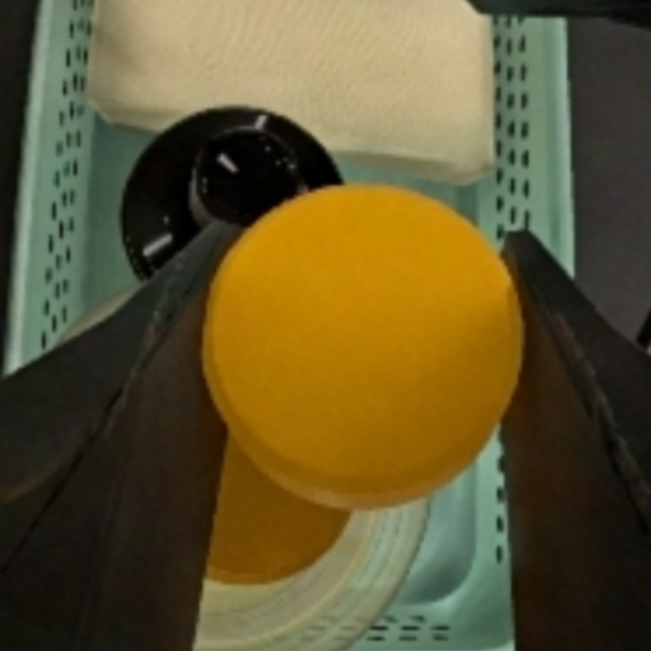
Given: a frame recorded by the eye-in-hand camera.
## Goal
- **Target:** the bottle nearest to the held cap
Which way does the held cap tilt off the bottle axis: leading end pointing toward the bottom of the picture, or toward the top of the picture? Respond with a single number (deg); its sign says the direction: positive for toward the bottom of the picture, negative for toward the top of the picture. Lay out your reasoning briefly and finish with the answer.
Leading end at (363, 366)
10 mm back along its center line: (362, 343)
If it were straight, that would be at (379, 355)
The difference has a component of 13.0 px toward the top of the picture
At about 9.53 px/mm, that's 13.0 / 9.53 = 1.4 mm
Its back end leans asin(1.4 / 10) = 8° that way, so its leading end points toward the bottom of the picture
So: 8
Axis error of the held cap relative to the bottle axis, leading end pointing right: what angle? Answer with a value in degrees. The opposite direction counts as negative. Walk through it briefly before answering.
Leading end at (363, 366)
10 mm back along its center line: (362, 343)
If it were straight, that would be at (379, 355)
The difference has a component of 16.4 px left
At about 9.52 px/mm, that's 16.4 / 9.52 = 1.7 mm
Its back end leans asin(1.7 / 10) = 10° that way, so its leading end points right
So: 10
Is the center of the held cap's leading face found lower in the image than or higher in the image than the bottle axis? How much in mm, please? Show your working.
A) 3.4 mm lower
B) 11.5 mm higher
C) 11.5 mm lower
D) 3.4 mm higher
Leading end at (363, 366), bottle at (249, 471)
Gap along the axis ≈ 23.5 mm
Pushed straight on, it lands at (334, 384)
Its miss has a component of 88.1 px toward the top of the picture
Scale that way ≈ 7.63 px/mm
Offset = 88.1 / 7.63 = 11.5 mm
So: B
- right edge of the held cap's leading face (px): (509, 360)
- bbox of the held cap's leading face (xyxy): [218, 229, 509, 510]
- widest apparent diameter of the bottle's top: 212 px
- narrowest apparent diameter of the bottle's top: 204 px
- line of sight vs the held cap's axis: 14 degrees
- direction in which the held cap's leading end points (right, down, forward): [0.04, 0.43, 0.90]
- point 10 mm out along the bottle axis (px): (254, 470)
